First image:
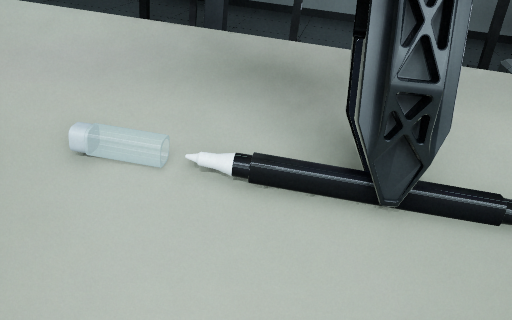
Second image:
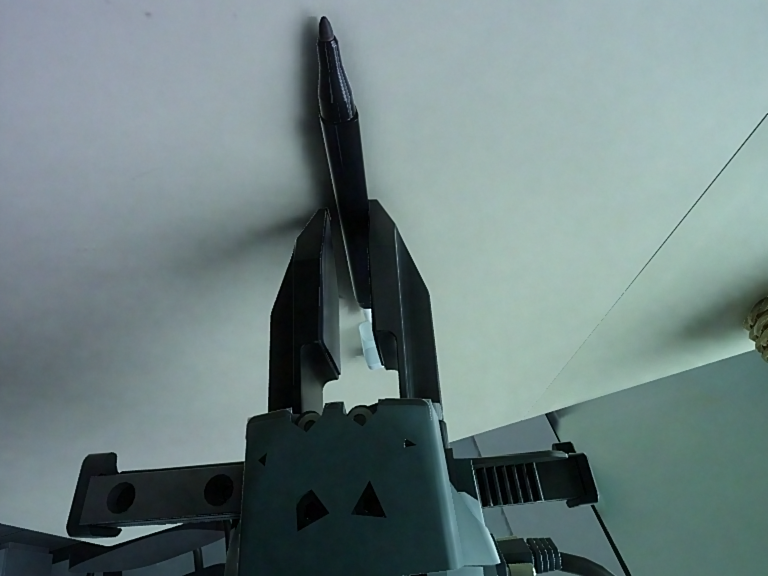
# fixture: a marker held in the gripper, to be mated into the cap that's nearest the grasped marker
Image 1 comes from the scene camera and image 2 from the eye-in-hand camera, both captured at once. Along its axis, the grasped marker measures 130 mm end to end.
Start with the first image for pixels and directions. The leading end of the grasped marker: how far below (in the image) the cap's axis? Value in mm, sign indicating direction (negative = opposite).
0

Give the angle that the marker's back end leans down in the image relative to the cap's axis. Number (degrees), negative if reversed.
0

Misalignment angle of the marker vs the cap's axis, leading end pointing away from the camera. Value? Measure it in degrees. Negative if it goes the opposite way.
-1
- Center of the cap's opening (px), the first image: (164, 151)
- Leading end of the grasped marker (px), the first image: (184, 155)
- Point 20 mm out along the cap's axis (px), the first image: (221, 160)
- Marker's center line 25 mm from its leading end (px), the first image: (255, 168)
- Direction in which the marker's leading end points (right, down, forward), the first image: [-0.98, -0.17, 0.07]
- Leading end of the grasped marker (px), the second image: (370, 321)
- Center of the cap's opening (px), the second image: (371, 330)
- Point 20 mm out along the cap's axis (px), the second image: (368, 307)
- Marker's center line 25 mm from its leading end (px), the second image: (366, 290)
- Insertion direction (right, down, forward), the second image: [0.04, 0.56, 0.83]
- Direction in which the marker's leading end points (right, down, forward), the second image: [0.05, 0.56, 0.83]
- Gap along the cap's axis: 7 mm
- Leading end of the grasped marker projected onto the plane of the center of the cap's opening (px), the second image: (371, 329)
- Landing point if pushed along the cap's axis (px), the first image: (164, 152)
